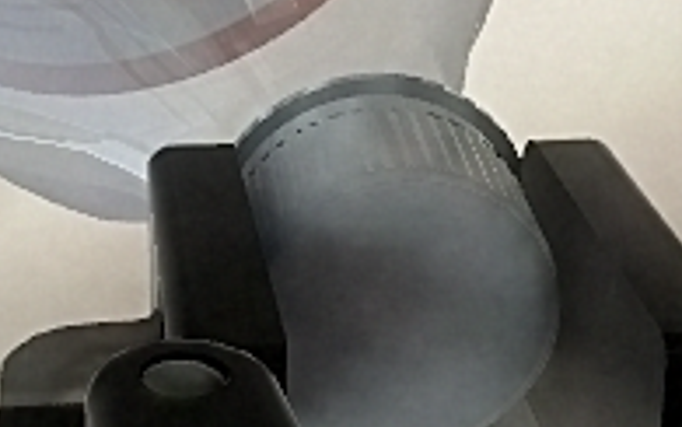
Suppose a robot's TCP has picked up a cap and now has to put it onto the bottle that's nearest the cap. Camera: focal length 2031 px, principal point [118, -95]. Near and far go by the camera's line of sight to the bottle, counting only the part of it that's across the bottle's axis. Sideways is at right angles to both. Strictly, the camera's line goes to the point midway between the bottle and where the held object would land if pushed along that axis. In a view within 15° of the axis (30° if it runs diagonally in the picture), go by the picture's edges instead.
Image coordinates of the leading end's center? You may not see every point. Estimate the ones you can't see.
[366, 217]
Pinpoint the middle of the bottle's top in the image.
[339, 172]
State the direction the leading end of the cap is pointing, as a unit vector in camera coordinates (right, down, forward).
[-0.04, -0.36, 0.93]
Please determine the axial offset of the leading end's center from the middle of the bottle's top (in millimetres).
5.7
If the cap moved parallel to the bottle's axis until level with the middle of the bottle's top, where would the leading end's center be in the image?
[340, 171]
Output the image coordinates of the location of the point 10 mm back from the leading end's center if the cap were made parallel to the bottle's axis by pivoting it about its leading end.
[416, 304]
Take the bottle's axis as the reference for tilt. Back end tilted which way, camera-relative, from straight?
Toward the camera.
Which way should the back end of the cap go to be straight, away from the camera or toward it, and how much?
Away from the camera, 22 degrees.
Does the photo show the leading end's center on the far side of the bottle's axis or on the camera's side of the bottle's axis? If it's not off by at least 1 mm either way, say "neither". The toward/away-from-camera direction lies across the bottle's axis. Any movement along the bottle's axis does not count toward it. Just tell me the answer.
neither
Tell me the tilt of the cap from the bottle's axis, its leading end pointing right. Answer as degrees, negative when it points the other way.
6
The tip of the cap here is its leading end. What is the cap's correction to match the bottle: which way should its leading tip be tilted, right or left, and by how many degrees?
Left, 6 degrees
